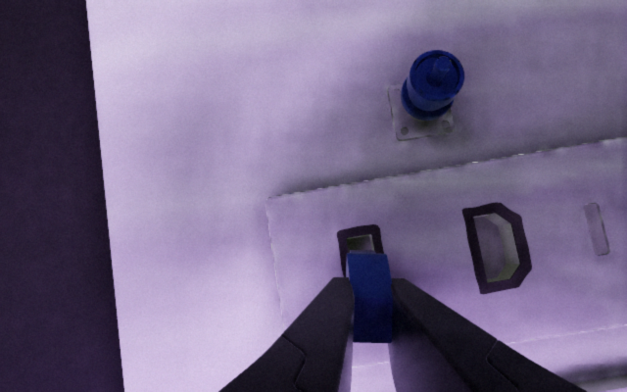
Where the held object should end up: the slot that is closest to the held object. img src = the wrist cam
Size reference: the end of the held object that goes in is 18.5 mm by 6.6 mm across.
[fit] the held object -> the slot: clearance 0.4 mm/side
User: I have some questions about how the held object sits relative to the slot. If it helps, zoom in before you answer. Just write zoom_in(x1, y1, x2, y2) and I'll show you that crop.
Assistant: zoom_in(230, 192, 430, 392)
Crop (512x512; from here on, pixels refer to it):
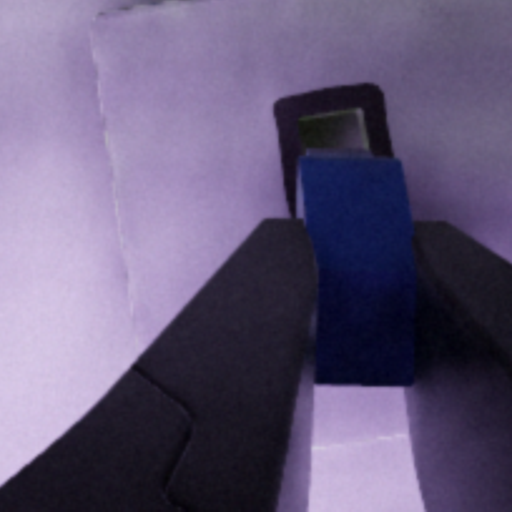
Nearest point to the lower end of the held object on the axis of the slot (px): [347, 201]
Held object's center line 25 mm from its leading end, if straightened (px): [349, 252]

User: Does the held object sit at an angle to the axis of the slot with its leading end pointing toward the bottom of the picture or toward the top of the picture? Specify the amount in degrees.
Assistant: Up, 14°

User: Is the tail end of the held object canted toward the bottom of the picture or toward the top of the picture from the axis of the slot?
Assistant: Down
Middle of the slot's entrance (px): [345, 200]
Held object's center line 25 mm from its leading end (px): [363, 324]
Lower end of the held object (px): [336, 236]

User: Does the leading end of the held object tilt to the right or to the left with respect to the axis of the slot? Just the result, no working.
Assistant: Left

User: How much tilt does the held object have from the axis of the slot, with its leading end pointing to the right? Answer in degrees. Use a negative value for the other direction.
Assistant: -3
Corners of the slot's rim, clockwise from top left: [295, 117], [363, 105], [395, 285], [326, 296]

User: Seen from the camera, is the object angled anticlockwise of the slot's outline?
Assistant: No

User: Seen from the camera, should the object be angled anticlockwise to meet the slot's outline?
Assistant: Yes

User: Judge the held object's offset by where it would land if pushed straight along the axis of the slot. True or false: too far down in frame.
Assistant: True

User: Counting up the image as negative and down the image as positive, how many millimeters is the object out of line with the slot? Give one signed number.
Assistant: +3.6 mm
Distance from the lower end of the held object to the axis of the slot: 3.8 mm
